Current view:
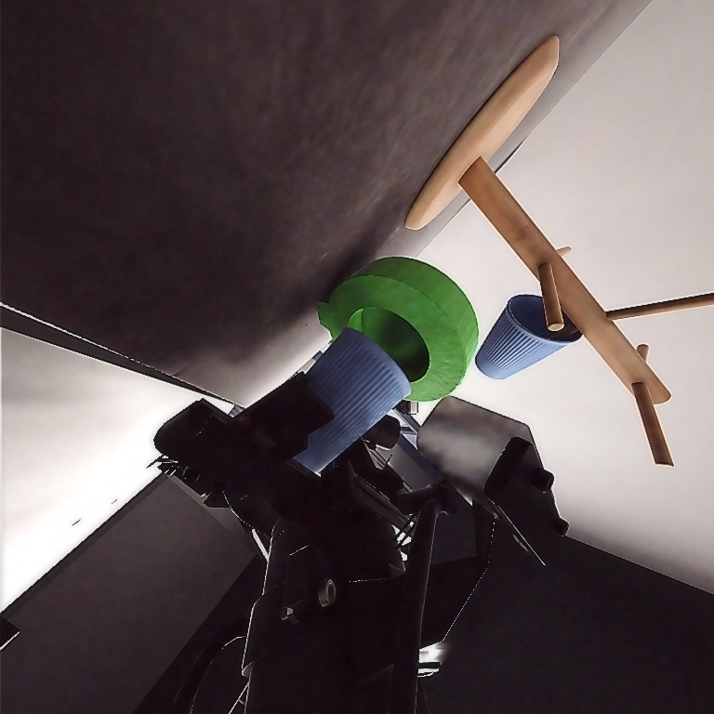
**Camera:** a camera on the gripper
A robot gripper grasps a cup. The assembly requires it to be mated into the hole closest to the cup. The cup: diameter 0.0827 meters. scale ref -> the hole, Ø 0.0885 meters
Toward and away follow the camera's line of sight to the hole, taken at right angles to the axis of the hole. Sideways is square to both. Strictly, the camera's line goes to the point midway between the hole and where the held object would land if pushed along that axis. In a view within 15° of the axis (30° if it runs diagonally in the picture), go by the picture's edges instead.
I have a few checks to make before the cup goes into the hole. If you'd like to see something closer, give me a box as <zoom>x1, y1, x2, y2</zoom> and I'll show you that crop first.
<zoom>290, 270, 460, 440</zoom>
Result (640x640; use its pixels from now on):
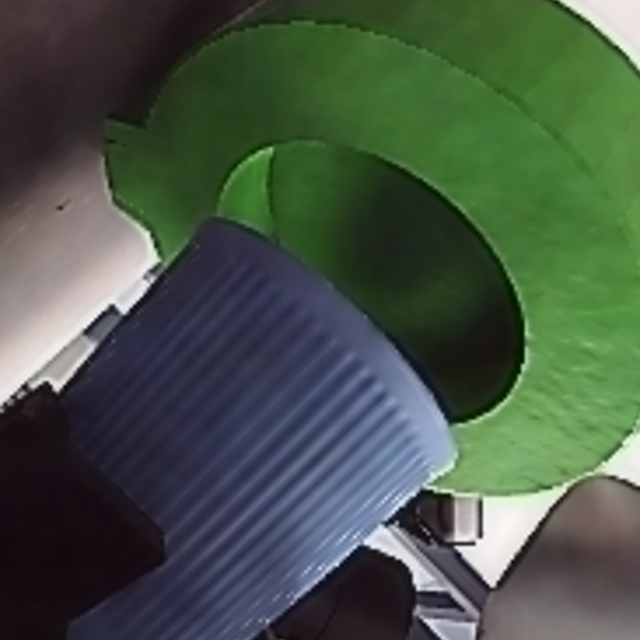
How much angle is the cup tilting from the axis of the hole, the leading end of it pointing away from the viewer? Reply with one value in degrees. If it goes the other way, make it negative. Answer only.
-20.2
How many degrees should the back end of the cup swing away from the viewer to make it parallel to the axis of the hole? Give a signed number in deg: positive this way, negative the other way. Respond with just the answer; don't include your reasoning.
-20.2
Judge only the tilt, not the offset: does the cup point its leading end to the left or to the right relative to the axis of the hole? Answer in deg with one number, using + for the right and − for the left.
4.3
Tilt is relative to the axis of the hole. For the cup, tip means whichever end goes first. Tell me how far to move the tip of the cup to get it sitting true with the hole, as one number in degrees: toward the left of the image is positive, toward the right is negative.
4.3°
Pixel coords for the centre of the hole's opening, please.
(354, 297)
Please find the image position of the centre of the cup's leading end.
(320, 345)
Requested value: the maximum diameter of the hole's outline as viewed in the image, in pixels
352 px
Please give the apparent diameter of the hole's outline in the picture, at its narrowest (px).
227 px
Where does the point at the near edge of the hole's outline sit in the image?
(441, 194)
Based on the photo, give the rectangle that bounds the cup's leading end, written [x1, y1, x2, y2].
[200, 213, 458, 467]
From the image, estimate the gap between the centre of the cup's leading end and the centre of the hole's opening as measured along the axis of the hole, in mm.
18.8 mm
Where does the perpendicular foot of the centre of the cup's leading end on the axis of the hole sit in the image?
(315, 343)
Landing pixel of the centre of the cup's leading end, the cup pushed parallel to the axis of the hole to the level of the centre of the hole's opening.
(359, 299)
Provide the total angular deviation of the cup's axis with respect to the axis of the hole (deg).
20.6°
